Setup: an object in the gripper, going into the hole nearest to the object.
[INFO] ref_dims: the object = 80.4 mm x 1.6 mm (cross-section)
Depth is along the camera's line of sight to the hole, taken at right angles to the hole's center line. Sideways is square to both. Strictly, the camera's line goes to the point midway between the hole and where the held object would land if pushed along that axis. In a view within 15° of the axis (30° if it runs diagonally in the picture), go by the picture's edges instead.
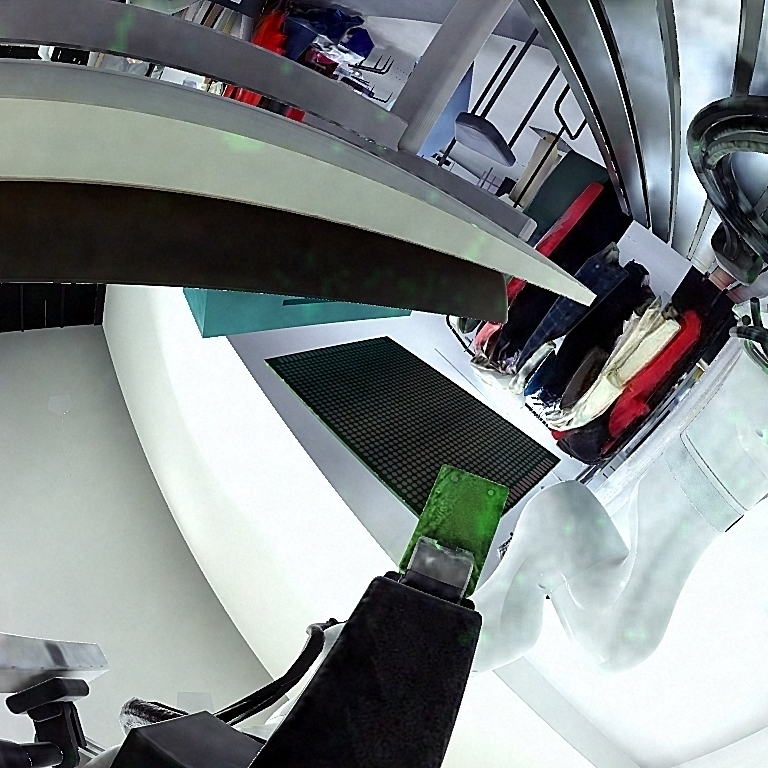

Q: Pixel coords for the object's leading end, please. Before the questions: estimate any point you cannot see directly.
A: [332, 347]
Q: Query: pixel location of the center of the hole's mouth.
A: [343, 298]
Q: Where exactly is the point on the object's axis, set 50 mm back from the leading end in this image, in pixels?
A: [396, 399]
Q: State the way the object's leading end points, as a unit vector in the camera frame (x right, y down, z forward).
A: [-0.66, -0.52, 0.54]
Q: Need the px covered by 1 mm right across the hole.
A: 1.6
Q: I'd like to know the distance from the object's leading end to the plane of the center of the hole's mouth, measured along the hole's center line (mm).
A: 35.8 mm
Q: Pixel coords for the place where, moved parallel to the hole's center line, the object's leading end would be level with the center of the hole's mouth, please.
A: [301, 309]
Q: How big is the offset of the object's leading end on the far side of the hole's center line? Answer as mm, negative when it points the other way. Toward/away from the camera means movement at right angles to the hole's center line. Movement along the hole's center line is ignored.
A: -16.9
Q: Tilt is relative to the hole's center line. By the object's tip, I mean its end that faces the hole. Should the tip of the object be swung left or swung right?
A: It should be swung right.
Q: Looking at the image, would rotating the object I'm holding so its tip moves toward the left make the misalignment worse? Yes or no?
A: Yes
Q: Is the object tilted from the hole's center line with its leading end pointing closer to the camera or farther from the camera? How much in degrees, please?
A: farther, 5°
